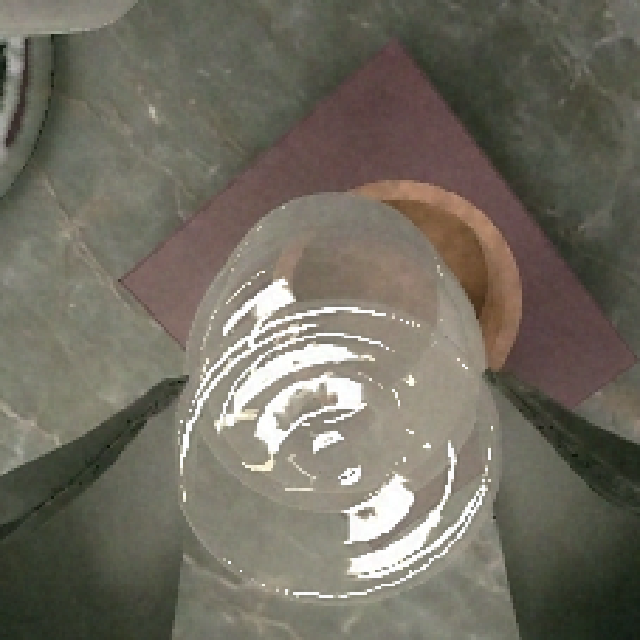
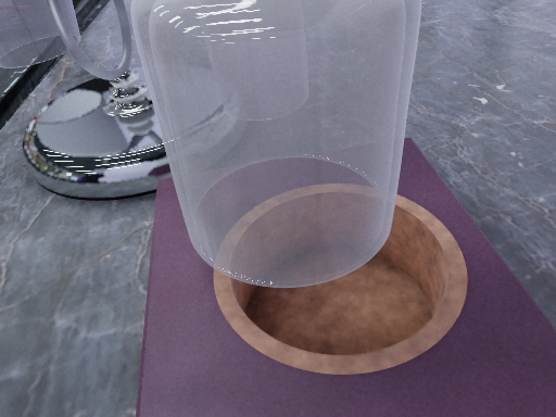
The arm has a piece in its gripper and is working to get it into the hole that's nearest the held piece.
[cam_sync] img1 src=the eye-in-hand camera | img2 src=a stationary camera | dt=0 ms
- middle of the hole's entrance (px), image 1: x=395, y=309
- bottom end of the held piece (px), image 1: x=335, y=304
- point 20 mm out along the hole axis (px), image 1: x=399, y=327
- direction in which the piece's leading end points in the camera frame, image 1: [-0.02, -0.31, 0.95]
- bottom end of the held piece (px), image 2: x=288, y=210
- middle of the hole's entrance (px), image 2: x=335, y=258
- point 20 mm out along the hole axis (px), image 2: x=334, y=213
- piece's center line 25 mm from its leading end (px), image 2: x=284, y=146
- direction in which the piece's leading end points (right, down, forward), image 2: [0.07, 0.77, 0.64]
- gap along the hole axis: 10.7 mm
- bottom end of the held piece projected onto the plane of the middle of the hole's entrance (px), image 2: x=291, y=233
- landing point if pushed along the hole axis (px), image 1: x=335, y=295
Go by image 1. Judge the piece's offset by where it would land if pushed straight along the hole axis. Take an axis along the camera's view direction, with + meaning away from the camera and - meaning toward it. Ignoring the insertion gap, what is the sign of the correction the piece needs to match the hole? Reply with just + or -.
+
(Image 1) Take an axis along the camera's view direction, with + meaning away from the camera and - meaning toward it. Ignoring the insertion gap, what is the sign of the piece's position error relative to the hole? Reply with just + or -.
-
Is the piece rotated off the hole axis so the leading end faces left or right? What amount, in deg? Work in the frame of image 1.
1° left
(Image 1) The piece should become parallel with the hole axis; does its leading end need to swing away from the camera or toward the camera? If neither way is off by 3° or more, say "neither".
neither
